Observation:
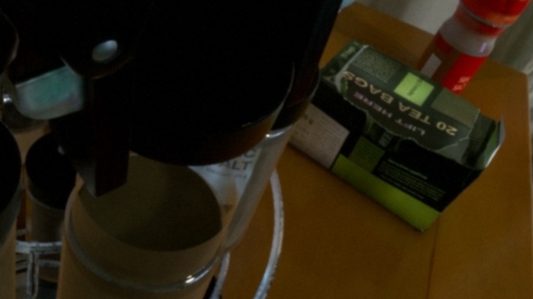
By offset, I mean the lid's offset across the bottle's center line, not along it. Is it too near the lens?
No
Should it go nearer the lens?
Yes
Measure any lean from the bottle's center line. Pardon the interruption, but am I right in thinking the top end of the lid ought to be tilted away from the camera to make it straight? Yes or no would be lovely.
Yes
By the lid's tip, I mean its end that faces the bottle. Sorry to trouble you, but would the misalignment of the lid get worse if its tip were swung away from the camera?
Yes
